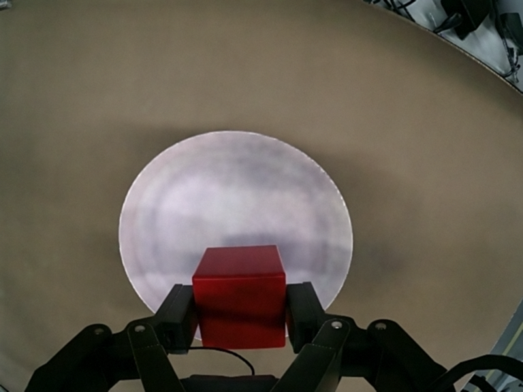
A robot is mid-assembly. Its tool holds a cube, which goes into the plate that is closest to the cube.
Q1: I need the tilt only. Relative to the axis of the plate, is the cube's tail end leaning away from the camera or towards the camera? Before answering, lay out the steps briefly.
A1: If it were straight, the cube would be seen about 31° from end-on
It's seen about 25° from end-on
Its tail end leans 31 - 25 = 6° towards the camera, so its leading end points away from the camera
Answer: Towards
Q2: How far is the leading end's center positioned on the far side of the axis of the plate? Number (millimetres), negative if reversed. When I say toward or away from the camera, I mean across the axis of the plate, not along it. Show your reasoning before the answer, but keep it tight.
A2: Leading end at x=243, y=278, plate at x=231, y=256
Gap along the axis ≈ 16.6 mm
Pushed straight in, it lands at x=243, y=267
Its miss has a component of 9.6 px away from the camera
Scale that way ≈ 1.16 px/mm
Offset = 9.6 / 1.16 = 8.3 mm
Answer: 8.3
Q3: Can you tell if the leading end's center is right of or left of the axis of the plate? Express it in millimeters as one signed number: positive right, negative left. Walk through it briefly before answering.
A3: Leading end at x=243, y=278, plate at x=231, y=256
Gap along the axis ≈ 16.6 mm
Pushed straight in, it lands at x=243, y=267
Its miss has a component of 13.3 px right
Scale that way ≈ 1.32 px/mm
Offset = 13.3 / 1.32 = 10.1 mm
Answer: 10.1
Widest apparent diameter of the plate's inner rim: 228 px
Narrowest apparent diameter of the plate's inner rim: 207 px
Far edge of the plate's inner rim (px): x=224, y=342
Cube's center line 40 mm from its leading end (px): x=241, y=307
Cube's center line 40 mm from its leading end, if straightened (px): x=241, y=313
